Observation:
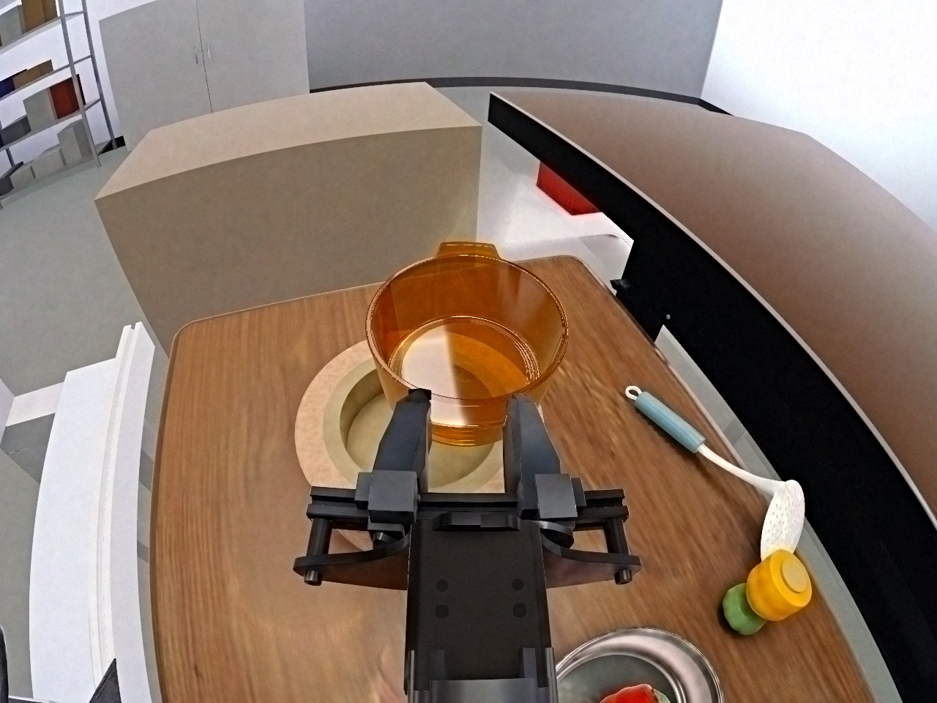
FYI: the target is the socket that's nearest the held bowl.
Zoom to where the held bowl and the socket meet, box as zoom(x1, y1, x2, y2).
zoom(270, 190, 680, 600)
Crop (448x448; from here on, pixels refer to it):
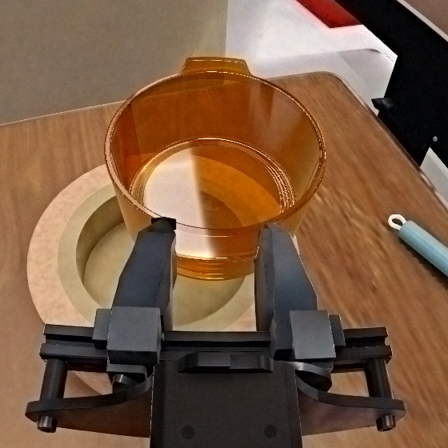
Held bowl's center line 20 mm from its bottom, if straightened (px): [214, 170]
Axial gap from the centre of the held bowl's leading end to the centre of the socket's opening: 27 mm
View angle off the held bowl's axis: 36 degrees
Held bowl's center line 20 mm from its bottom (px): [213, 173]

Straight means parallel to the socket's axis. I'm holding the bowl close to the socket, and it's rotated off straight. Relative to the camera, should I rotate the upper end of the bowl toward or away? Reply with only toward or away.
away

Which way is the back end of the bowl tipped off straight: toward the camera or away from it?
The back end is tipped toward the camera.
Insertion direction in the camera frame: [-0.06, 0.69, 0.73]
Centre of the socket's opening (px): [162, 248]

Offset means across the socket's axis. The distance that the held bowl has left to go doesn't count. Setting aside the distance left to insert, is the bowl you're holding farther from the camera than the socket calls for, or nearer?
Farther

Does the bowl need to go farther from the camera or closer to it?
Closer to the camera, by 6 mm.

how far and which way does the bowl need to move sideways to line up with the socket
22 mm left

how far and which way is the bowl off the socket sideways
22 mm right
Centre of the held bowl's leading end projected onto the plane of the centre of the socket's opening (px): [209, 238]
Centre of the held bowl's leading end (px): [211, 201]
